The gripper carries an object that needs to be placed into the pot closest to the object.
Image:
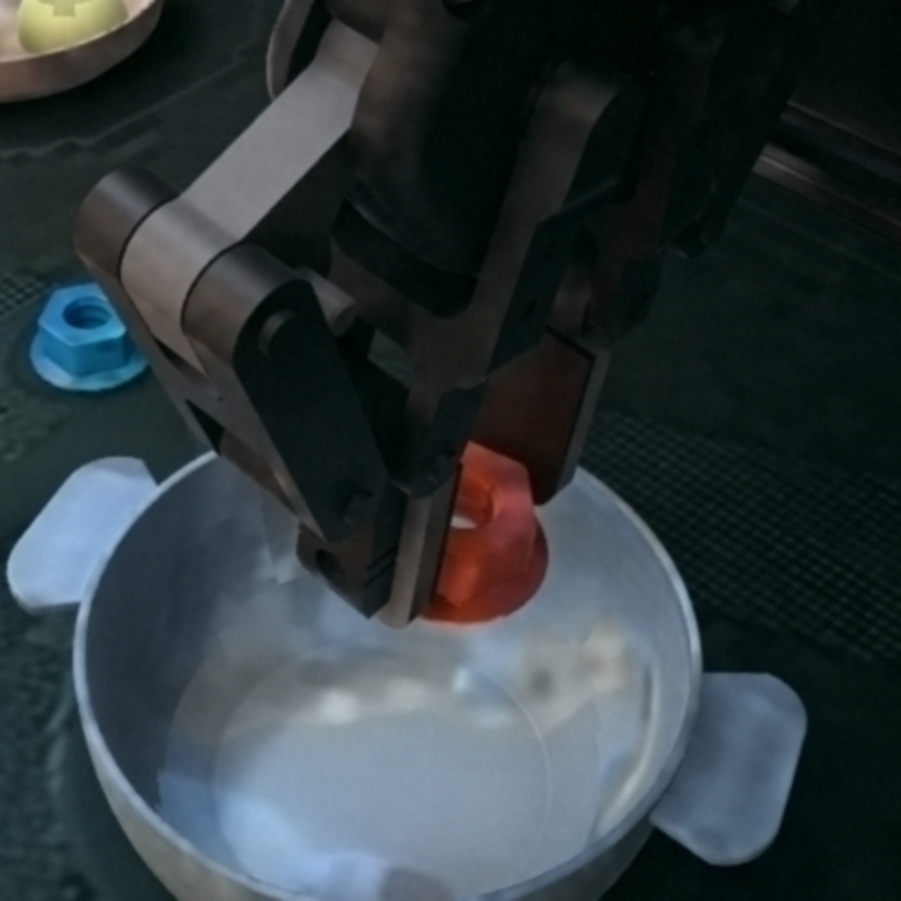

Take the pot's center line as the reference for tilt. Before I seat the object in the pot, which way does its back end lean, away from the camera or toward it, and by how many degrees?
Toward the camera, by 3 degrees.
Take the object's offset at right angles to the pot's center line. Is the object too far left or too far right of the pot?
right
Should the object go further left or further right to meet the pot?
left
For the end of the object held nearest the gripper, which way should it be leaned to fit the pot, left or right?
left
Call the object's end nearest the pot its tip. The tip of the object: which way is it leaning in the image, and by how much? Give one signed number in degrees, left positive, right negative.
5°
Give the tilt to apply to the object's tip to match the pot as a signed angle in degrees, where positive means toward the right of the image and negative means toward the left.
+5°
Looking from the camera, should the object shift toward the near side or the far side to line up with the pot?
Far side
